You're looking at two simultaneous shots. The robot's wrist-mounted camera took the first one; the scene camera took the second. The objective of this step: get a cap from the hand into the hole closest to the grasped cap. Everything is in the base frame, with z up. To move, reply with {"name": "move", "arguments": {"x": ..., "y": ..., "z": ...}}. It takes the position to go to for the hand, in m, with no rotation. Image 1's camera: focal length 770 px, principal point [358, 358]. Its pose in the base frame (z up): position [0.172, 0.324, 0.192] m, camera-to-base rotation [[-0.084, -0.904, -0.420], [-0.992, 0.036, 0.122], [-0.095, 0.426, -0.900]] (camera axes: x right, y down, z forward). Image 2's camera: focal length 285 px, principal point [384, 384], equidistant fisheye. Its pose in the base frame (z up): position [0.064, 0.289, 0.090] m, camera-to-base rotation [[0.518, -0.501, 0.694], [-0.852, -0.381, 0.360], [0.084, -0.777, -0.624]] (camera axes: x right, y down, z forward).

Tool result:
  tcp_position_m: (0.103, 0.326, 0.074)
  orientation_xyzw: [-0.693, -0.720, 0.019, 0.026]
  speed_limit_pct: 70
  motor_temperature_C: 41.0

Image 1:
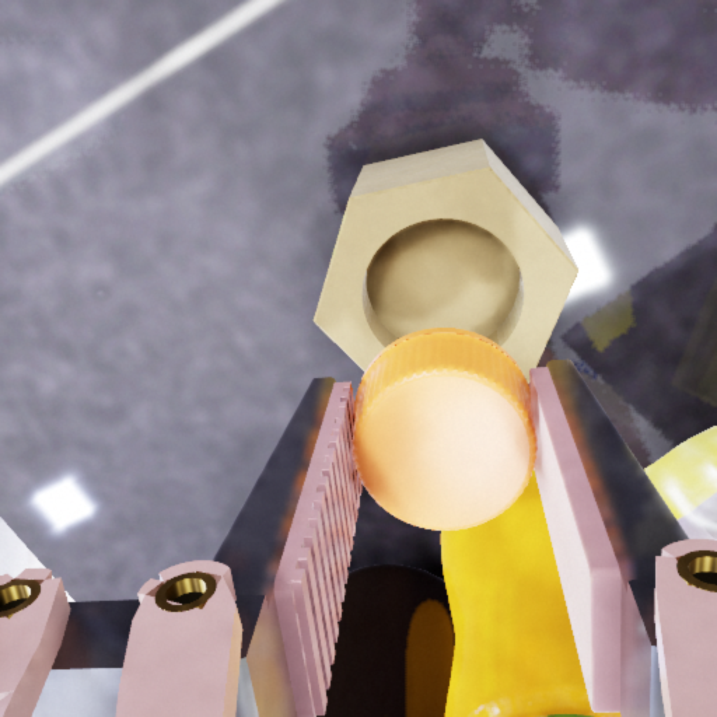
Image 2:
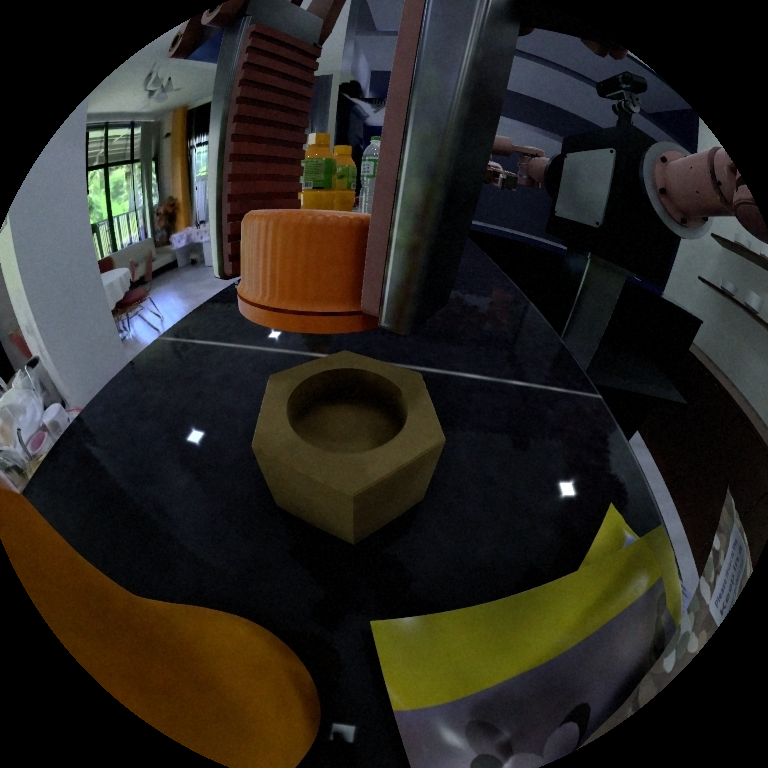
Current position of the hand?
(0.103, 0.326, 0.074)
